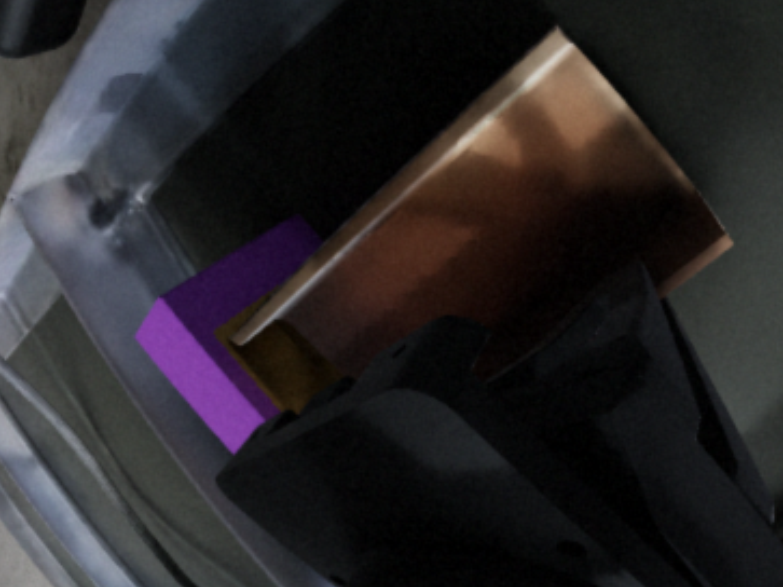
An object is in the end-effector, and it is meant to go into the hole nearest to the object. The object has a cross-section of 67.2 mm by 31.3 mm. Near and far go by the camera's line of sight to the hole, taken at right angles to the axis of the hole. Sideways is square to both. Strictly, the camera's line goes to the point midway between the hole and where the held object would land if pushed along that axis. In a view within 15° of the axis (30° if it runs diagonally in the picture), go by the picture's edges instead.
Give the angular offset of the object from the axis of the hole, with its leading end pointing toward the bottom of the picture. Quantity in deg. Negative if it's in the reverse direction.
0
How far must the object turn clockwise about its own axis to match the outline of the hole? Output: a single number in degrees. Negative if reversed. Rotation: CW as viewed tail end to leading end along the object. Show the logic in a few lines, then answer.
Across its leading end, its midline runs from (251, 314) to (396, 452)
Matched to the hole, that would run from (258, 308) to (392, 460)
So it's rolled about 8° counterclockwise
Answer: 8
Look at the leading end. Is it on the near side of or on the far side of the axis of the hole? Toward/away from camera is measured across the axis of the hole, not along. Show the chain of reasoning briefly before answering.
Leading end at (325, 386), hole at (320, 391)
Gap along the axis ≈ 10.1 mm
Pushed straight in, it lands at (310, 397)
Its miss has a component of 11.9 px to the near side
Scale that way ≈ 2.28 px/mm
Offset = 11.9 / 2.28 = 5.2 mm
Answer: near side
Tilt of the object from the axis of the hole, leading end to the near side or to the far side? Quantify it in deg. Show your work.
If it were straight, the object would be seen about 39° from end-on
It's seen about 52° from end-on
Its tail end leans 52 - 39 = 13° to the far side, so its leading end points to the near side
Answer: 13 degrees to the near side
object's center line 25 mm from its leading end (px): (375, 347)
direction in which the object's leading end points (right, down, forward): [-0.68, 0.59, 0.43]
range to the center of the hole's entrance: 22.2 cm
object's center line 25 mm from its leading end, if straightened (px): (366, 354)
